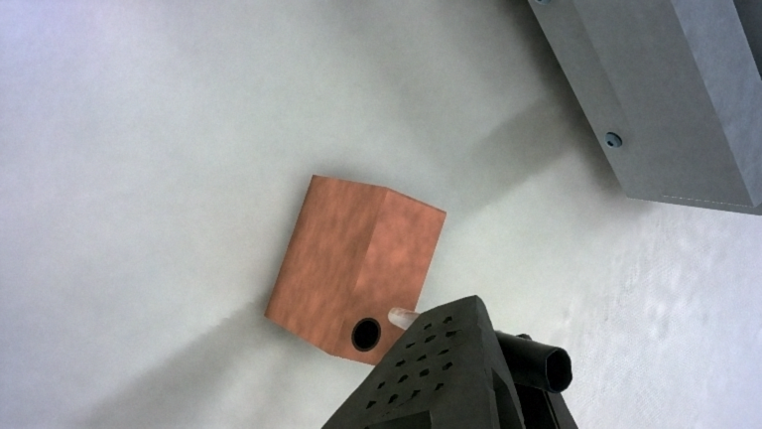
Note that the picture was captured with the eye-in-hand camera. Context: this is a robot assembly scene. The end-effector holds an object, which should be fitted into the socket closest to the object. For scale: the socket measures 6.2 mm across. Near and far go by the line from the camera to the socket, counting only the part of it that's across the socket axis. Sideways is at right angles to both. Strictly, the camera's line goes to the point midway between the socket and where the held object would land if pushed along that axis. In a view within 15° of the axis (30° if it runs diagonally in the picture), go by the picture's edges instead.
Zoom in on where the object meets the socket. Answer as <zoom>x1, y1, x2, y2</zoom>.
<zoom>290, 230, 460, 400</zoom>
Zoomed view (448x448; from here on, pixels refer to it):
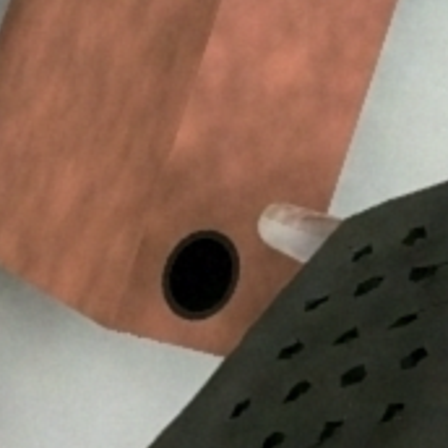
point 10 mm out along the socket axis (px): (267, 308)
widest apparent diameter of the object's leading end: 47 px
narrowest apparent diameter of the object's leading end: 36 px
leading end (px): (271, 223)
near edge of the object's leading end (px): (254, 215)
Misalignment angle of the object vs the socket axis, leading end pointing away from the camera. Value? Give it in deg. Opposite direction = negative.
-1
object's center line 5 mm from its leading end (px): (310, 234)
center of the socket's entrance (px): (201, 275)
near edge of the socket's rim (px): (173, 262)
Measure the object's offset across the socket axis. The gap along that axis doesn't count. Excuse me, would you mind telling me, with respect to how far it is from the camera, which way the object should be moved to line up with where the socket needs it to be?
Farther from the camera
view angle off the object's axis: 38 degrees
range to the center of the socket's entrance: 16.2 cm
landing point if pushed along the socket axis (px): (205, 194)
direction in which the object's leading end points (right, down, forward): [-0.58, -0.06, 0.81]
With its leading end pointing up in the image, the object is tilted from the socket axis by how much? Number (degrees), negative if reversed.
-5
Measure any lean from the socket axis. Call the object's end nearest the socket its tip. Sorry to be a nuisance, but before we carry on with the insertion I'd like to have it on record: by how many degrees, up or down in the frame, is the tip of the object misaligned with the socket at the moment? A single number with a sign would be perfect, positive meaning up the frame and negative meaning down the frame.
-5°
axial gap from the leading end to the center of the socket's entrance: 9.8 mm
